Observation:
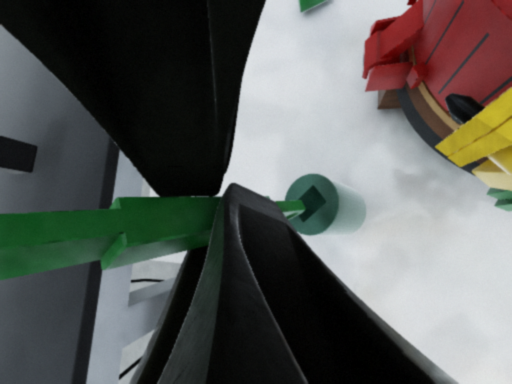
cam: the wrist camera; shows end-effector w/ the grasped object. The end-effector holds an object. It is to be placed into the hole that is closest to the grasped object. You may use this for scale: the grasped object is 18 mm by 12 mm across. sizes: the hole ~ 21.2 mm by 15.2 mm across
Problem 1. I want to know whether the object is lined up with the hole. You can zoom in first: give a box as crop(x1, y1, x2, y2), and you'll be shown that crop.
crop(260, 160, 360, 260)
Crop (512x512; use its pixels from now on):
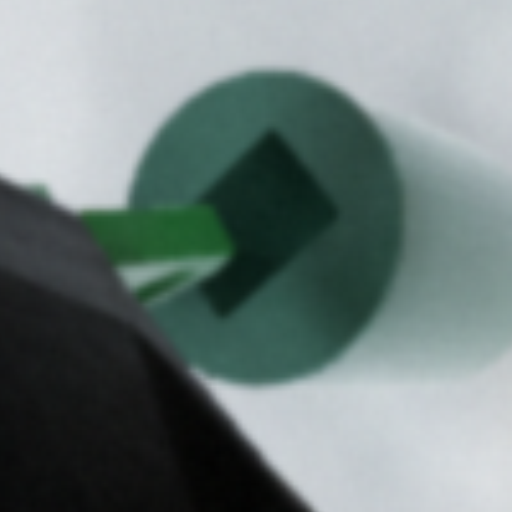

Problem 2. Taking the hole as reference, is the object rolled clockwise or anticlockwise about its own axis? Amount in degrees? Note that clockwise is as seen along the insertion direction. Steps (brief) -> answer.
Across its leading end, its midline runs from (169, 238) to (191, 284)
Matched to the hole, that would run from (165, 241) to (196, 281)
So it's rolled about 13° clockwise
Answer: Clockwise, 13 degrees

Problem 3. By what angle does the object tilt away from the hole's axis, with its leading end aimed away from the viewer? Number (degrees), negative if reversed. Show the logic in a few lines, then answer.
If it were straight, the object would be seen about 36° from end-on
It's seen about 28° from end-on
Its tail end leans 36 - 28 = 8° toward the viewer, so its leading end points away from the viewer
Answer: 8

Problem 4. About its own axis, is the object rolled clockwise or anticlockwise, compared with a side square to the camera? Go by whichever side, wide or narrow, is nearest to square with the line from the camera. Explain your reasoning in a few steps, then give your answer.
Across its leading end, its midline runs from (169, 238) to (191, 284)
Square to the camera, that would run from (176, 236) to (184, 286)
So it's rolled about 20° anticlockwise
Answer: Anticlockwise

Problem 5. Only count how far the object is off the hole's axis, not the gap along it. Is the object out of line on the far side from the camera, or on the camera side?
On the camera side, 1.4 mm.

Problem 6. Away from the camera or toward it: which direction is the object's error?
Toward the camera.

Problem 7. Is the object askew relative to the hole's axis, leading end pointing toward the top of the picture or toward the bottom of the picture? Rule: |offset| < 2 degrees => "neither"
Up

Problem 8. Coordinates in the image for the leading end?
(180, 261)

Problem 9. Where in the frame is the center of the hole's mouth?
(246, 224)

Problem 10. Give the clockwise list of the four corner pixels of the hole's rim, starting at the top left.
(163, 232), (272, 125), (342, 214), (221, 322)

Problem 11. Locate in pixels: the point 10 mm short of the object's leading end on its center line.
(137, 267)

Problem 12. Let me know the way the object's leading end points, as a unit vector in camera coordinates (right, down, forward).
[0.63, 0.01, 0.78]

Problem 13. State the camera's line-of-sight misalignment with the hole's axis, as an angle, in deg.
33 degrees

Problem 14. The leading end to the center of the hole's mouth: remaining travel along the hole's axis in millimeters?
14.7 mm

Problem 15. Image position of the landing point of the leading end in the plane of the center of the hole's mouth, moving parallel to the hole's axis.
(248, 271)
